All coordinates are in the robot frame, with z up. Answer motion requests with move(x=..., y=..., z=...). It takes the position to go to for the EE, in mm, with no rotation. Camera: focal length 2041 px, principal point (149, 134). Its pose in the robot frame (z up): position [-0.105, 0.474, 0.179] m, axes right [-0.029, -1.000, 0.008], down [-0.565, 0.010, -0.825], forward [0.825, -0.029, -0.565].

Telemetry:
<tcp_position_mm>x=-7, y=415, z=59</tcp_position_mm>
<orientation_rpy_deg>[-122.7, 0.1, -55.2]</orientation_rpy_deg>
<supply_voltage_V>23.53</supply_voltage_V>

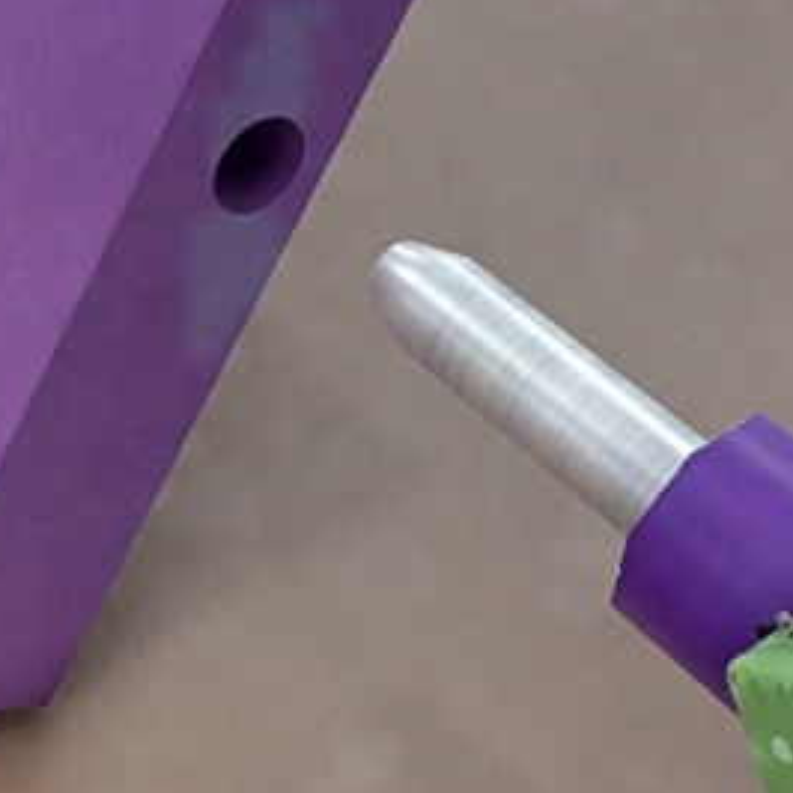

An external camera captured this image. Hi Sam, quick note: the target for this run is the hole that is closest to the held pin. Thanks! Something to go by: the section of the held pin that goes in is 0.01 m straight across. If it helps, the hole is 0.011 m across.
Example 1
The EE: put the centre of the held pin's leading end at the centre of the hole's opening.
move(x=12, y=426, z=57)
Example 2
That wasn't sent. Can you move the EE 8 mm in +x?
move(x=1, y=415, z=59)
